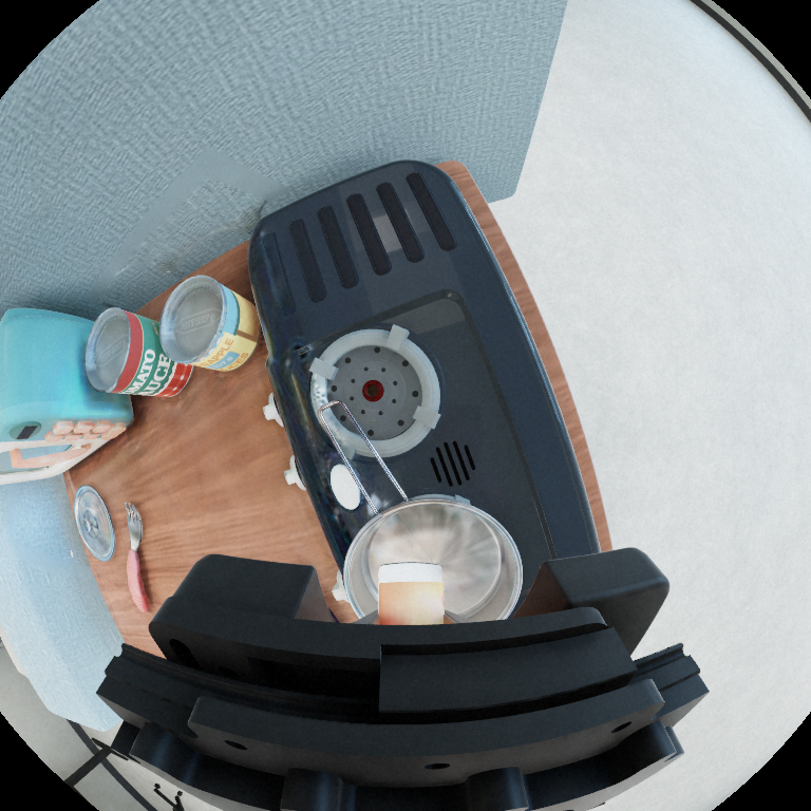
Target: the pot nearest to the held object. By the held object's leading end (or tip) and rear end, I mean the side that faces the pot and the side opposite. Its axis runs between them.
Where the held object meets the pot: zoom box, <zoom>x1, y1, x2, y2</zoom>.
<zoom>250, 360, 610, 720</zoom>
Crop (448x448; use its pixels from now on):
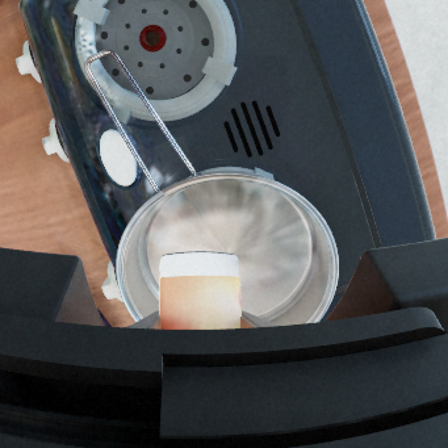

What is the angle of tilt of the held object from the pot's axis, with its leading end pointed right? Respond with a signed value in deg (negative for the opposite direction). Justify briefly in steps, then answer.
Leading end at (198, 308)
10 mm back along its center line: (198, 326)
If it were straight, that would be at (195, 322)
The difference has a component of 3.7 px right
At about 2.75 px/mm, that's 3.7 / 2.75 = 1.3 mm
Its rear end leans asin(1.3 / 10) = 7° that way, so its leading end points left
Answer: -7

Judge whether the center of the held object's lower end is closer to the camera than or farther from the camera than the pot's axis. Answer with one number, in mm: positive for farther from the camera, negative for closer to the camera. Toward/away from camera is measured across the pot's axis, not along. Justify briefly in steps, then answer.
Leading end at (198, 308), pot at (227, 280)
Gap along the axis ≈ 24.3 mm
Pushed straight in, it lands at (203, 280)
Its miss has a component of 3.3 px farther from the camera
Scale that way ≈ 1.96 px/mm
Offset = 3.3 / 1.96 = 1.7 mm
Answer: 1.7

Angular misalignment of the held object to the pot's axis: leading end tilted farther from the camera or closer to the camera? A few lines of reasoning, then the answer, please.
Leading end at (198, 308)
10 mm back along its center line: (198, 326)
If it were straight, that would be at (195, 322)
The difference has a component of 3.9 px farther from the camera
At about 2.15 px/mm, that's 3.9 / 2.15 = 1.8 mm
Its rear end leans asin(1.8 / 10) = 10° that way, so its leading end points closer to the camera
Answer: Closer

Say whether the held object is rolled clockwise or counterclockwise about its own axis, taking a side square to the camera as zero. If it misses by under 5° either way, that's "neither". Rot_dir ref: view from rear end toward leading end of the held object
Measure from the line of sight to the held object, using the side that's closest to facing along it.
neither

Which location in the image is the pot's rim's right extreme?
(331, 286)

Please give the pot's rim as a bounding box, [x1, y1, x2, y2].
[123, 180, 331, 360]

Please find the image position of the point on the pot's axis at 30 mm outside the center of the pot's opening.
(225, 315)

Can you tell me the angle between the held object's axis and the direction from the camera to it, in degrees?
42

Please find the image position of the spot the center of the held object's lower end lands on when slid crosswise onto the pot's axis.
(225, 308)
